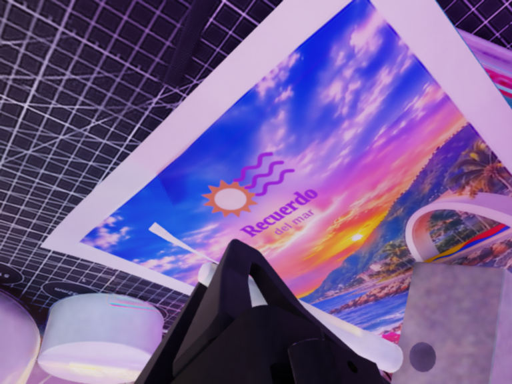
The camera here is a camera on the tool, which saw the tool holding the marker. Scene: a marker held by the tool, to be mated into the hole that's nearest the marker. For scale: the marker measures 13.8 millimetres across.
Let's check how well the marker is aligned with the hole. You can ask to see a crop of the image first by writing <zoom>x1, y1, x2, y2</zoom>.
<zoom>290, 224, 450, 384</zoom>
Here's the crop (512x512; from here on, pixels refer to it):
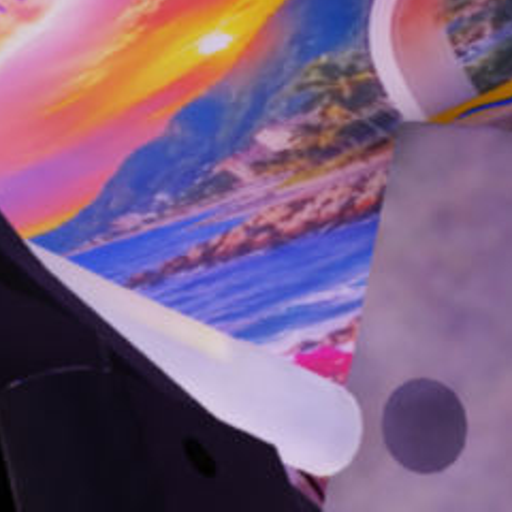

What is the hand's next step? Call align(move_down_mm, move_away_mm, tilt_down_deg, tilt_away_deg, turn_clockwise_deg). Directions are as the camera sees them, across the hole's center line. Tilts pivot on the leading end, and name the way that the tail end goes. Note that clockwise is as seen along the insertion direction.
align(-6.4, -1.6, 2, -7, 0)
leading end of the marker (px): [328, 431]
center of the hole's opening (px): [423, 425]
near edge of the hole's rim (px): [466, 442]
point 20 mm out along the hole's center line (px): [358, 397]
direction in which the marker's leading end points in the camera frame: [0.77, 0.46, 0.44]
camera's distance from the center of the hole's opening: 25.4 cm
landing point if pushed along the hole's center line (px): [403, 460]
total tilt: 7°
